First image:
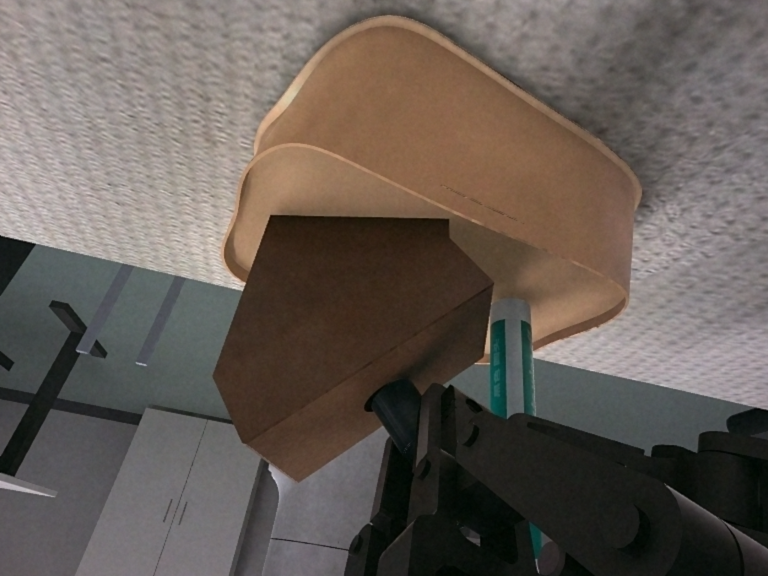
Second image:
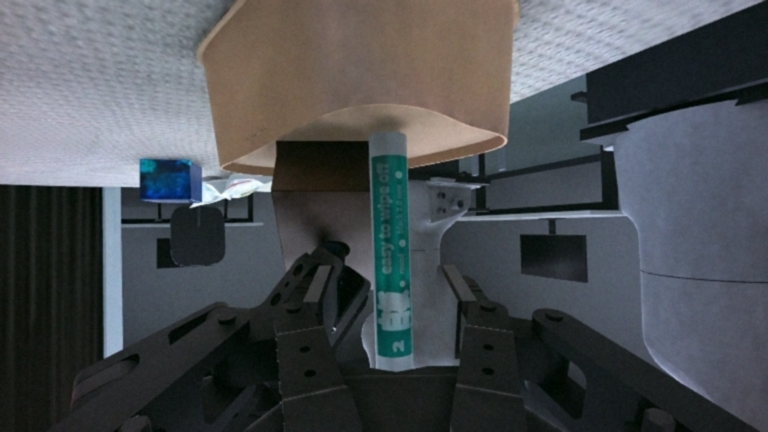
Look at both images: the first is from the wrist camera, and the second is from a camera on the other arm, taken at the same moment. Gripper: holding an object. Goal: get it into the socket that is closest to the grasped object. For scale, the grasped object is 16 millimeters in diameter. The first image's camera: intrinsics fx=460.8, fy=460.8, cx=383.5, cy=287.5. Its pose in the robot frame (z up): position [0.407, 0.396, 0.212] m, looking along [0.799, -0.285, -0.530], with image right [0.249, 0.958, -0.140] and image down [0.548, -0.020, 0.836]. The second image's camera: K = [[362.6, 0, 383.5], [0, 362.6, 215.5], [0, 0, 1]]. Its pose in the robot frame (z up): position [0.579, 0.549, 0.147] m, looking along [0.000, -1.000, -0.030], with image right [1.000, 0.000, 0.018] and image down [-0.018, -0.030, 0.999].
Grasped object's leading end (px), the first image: [391, 394]
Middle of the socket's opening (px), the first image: [385, 395]
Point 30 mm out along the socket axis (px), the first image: [438, 472]
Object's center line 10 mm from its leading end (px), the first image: [407, 418]
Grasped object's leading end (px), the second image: [330, 251]
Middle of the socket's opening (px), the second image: [334, 250]
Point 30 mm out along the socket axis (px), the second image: [334, 299]
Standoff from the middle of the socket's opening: 2 mm
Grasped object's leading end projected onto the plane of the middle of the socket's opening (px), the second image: [331, 248]
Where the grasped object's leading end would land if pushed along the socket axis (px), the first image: [389, 390]

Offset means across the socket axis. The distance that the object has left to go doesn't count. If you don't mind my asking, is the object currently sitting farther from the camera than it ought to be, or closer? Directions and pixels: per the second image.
closer

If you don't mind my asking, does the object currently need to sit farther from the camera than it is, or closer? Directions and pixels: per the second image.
farther
